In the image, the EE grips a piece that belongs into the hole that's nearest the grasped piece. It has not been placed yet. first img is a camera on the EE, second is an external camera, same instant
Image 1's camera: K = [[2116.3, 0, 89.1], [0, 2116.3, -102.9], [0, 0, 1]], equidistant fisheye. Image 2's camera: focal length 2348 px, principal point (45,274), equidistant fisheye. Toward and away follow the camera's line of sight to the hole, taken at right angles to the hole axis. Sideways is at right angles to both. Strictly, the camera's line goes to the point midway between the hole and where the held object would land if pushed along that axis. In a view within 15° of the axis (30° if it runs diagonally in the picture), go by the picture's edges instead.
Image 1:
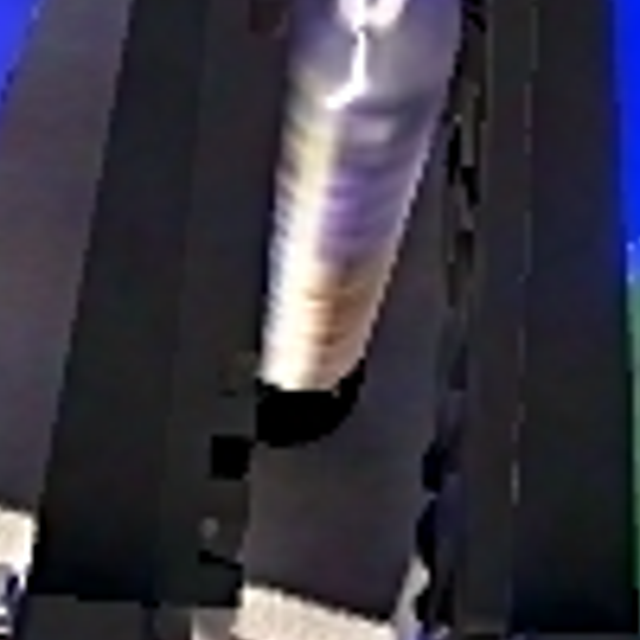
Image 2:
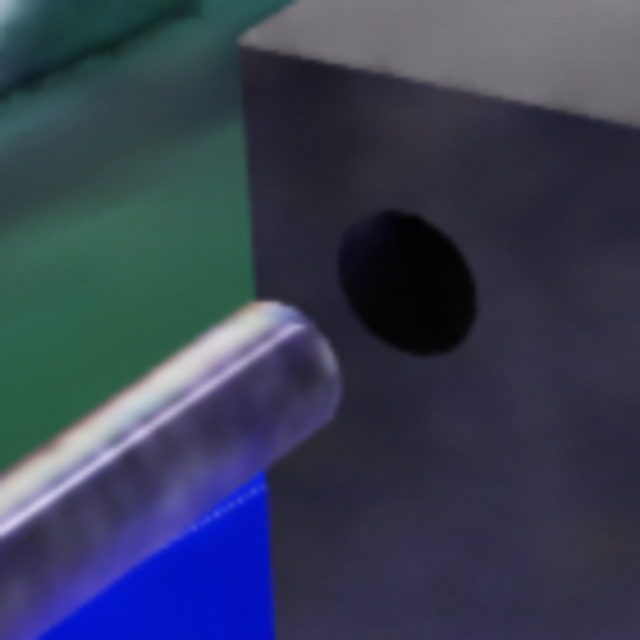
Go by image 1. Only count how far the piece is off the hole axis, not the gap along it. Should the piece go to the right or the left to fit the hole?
It should go to the left.
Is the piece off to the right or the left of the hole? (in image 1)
It's off to the right.
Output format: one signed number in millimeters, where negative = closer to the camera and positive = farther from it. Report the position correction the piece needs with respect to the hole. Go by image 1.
0.8
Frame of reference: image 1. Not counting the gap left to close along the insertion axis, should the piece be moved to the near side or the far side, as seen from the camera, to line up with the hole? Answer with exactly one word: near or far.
far
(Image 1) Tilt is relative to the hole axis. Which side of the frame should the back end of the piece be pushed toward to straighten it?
Left
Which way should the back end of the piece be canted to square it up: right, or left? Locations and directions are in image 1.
It should be canted left.
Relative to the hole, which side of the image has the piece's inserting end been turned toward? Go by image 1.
Left
